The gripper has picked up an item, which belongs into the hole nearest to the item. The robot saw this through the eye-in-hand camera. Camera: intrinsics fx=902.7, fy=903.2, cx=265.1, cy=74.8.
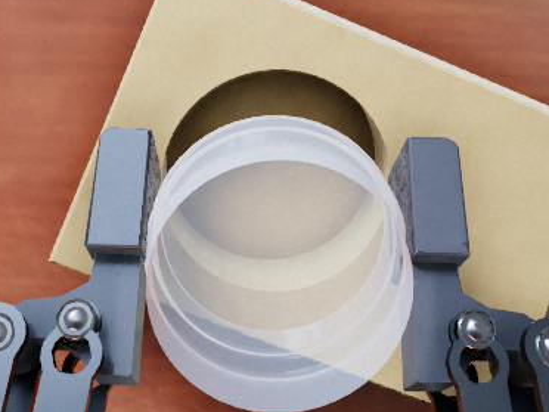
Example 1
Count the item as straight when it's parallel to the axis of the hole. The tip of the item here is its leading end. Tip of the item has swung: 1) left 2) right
2
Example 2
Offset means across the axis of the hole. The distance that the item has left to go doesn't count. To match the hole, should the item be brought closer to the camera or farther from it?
Closer
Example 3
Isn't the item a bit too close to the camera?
No
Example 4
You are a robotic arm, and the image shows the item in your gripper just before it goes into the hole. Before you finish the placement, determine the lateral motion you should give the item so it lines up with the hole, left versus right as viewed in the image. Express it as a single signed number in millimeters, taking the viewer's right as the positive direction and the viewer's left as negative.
+2 mm
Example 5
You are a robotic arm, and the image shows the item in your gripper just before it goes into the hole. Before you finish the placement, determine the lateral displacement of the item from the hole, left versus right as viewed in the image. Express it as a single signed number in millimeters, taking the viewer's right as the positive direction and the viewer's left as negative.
-2 mm
